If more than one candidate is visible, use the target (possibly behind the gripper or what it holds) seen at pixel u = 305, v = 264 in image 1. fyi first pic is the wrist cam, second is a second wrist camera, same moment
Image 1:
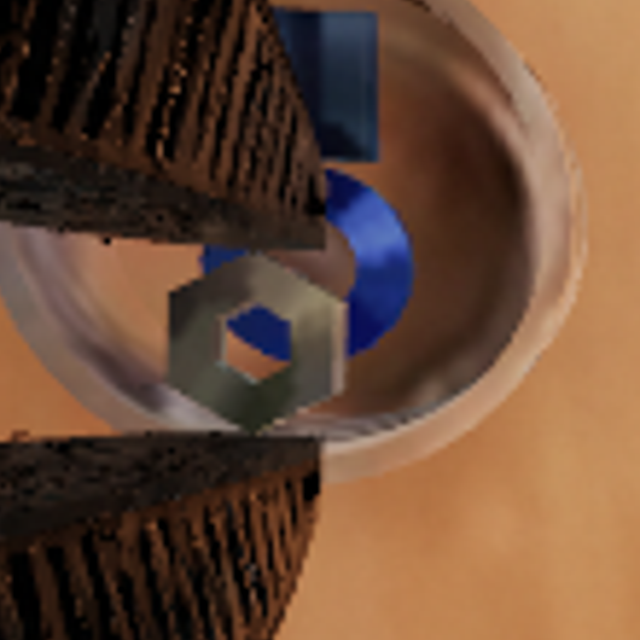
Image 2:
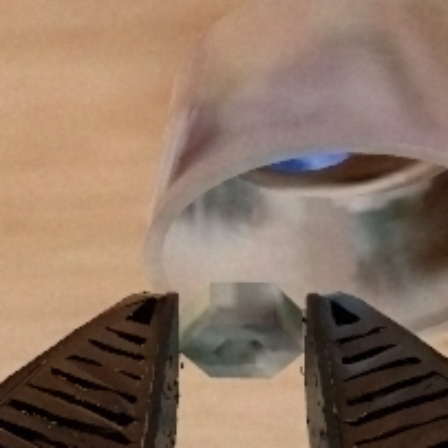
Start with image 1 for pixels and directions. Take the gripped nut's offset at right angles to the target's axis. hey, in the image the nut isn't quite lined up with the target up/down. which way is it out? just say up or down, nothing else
down
